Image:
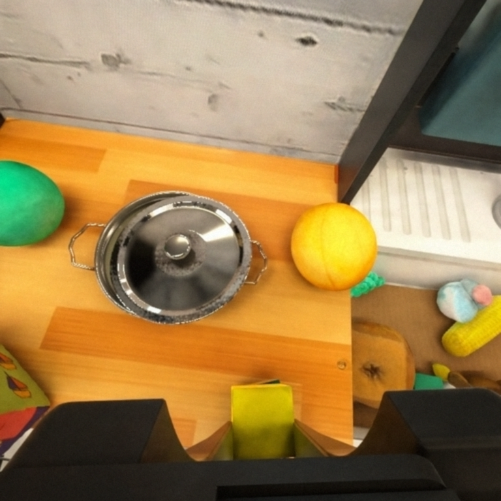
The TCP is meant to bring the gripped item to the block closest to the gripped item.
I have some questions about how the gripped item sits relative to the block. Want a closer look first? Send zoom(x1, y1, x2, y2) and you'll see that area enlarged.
zoom(170, 340, 310, 480)
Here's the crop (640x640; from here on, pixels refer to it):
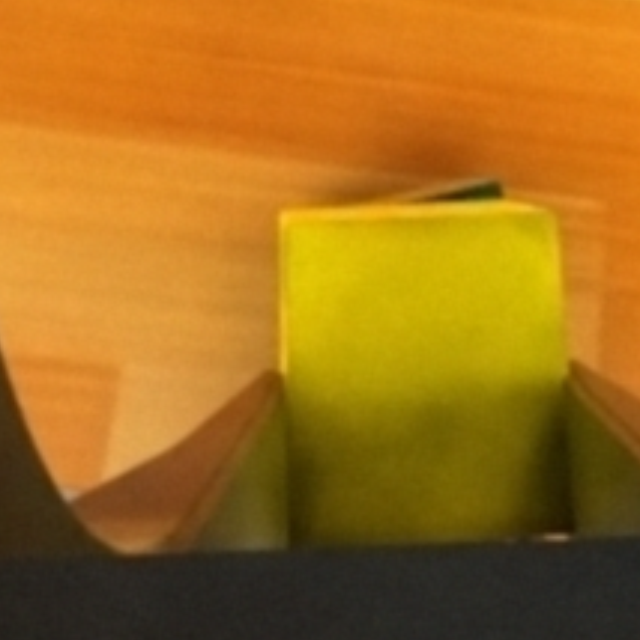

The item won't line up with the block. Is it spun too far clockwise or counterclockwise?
It's spun 9° too far clockwise.

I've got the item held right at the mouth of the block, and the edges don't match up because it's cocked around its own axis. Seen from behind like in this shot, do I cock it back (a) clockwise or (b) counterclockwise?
b

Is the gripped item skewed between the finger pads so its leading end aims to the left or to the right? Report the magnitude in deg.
5° left

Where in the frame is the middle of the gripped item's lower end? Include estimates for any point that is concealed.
(401, 336)

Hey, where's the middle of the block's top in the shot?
(420, 326)

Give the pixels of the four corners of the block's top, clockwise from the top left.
(287, 228), (503, 179), (558, 429), (329, 488)

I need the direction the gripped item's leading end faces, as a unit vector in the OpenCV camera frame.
[-0.08, 0.39, 0.92]

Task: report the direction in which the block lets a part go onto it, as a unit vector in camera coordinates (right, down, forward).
[-0.07, 0.40, 0.92]

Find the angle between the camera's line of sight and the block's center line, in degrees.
9

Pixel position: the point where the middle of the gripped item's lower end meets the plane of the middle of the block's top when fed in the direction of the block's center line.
(397, 330)

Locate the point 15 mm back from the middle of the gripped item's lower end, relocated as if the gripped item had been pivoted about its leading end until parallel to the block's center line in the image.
(413, 353)
